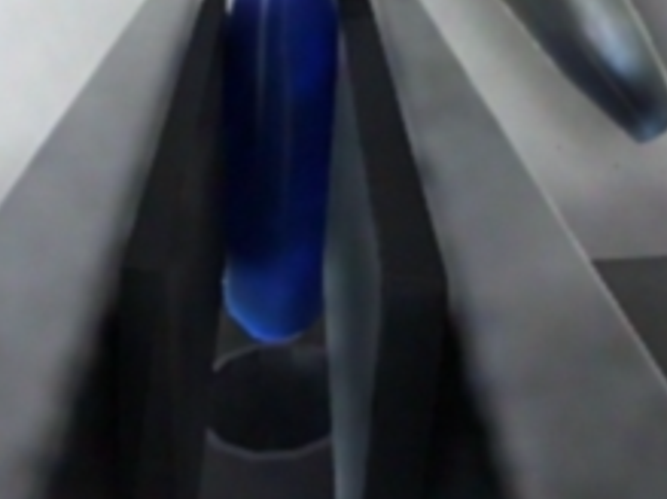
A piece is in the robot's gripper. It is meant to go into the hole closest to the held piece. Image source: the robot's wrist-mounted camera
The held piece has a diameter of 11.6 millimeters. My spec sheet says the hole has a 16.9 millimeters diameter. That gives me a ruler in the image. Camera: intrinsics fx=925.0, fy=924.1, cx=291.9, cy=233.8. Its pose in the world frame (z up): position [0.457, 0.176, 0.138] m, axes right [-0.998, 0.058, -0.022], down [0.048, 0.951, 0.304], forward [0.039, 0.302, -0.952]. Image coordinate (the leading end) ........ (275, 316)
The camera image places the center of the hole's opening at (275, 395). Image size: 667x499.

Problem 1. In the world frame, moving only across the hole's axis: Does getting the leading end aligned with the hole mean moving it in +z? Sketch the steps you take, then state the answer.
Move right ≈ -0.8 mm, along [-1.00, -0.02, -0.08]
Move away from the camera ≈ -8.7 mm, along [0.08, -0.25, -0.96]
z: -0.8 × -0.08 + -8.7 × -0.96 = 8.4 mm
Answer: Yes
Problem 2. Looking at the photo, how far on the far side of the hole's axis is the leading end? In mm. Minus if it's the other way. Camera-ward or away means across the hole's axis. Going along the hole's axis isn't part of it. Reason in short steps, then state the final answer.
Leading end at (275, 316), hole at (275, 395)
Gap along the axis ≈ 4.1 mm
Pushed straight in, it lands at (278, 344)
Its miss has a component of 50.9 px away from the camera
Scale that way ≈ 5.82 px/mm
Offset = 50.9 / 5.82 = 8.7 mm
Answer: 8.7
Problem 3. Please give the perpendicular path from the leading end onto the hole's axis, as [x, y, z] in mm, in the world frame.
[0.1, 2.2, 8.5]
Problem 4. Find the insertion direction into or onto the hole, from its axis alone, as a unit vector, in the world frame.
[0.00, 0.97, -0.25]
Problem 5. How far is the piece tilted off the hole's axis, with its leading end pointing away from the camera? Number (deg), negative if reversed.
9
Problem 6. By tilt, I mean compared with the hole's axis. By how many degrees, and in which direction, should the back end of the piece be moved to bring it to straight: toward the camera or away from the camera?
9°, away from the camera
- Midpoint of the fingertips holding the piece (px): (281, 126)
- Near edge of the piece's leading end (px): (278, 348)
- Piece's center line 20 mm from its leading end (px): (280, 176)
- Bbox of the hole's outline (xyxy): [197, 347, 353, 451]
